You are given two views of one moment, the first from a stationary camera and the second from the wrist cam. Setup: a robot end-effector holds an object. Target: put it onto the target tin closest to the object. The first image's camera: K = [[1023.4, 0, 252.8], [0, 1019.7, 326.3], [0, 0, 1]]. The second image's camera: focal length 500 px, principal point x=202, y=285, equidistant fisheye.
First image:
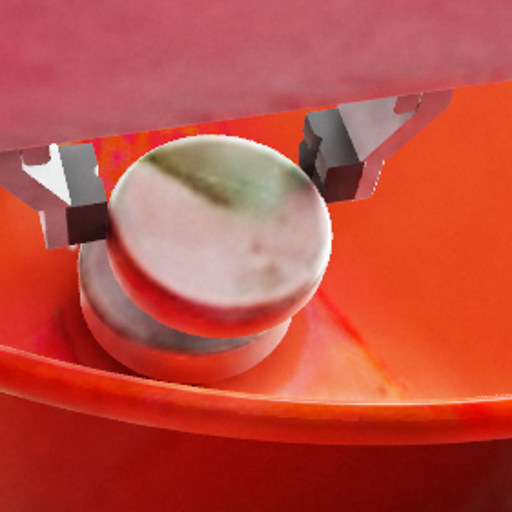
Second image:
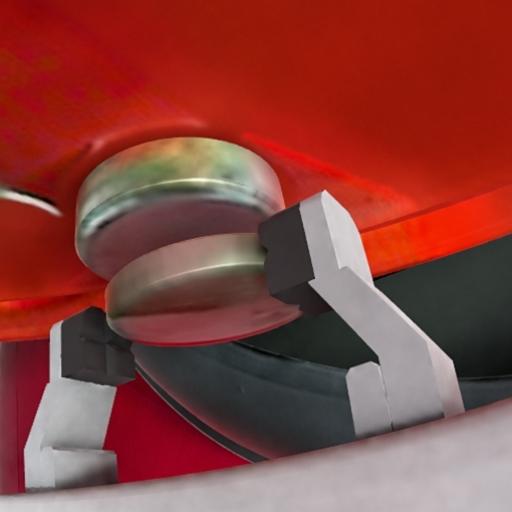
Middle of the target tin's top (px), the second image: x=183, y=247
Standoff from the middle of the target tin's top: 12 mm
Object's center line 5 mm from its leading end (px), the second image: x=215, y=302
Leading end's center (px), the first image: x=217, y=241
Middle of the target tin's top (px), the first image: x=190, y=261
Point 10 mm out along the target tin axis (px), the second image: x=186, y=282
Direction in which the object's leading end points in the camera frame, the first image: [-0.12, 0.46, 0.88]
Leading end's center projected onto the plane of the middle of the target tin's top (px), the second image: x=207, y=244
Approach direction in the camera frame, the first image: [-0.09, 0.53, 0.85]

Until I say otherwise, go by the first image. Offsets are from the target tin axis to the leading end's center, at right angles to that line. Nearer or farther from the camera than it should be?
nearer

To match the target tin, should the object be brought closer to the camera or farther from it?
Farther

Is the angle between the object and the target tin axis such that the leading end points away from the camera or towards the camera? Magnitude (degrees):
4 degrees away

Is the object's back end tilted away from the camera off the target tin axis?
No
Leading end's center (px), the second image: x=212, y=283
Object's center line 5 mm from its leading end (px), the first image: x=219, y=230

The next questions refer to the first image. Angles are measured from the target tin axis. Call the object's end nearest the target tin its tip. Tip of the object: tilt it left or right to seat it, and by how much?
Right by 2°

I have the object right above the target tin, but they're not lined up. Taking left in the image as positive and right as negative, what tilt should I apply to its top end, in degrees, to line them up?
2°
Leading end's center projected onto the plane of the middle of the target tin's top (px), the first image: x=214, y=268

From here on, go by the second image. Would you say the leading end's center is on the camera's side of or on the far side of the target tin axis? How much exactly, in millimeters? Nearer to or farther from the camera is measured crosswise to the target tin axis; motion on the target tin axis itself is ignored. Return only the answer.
0 mm
